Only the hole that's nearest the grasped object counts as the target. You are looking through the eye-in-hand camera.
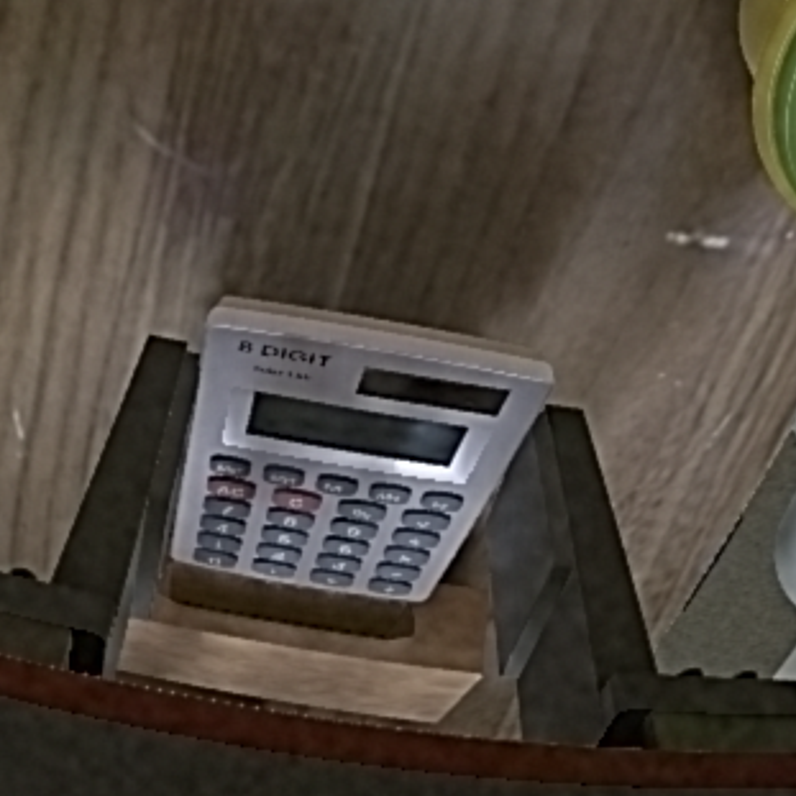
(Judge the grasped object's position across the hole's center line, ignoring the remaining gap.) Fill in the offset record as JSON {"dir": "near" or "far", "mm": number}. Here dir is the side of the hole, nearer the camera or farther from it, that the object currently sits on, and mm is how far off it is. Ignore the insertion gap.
{"dir": "far", "mm": 4}

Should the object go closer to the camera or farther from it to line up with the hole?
Closer

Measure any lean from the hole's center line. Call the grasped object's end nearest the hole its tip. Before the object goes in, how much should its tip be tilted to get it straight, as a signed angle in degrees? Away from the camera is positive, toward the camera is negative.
+4.0°

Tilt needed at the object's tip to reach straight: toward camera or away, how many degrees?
Away, 4.0°

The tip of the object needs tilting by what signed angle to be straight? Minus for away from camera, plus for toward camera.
-4.0°
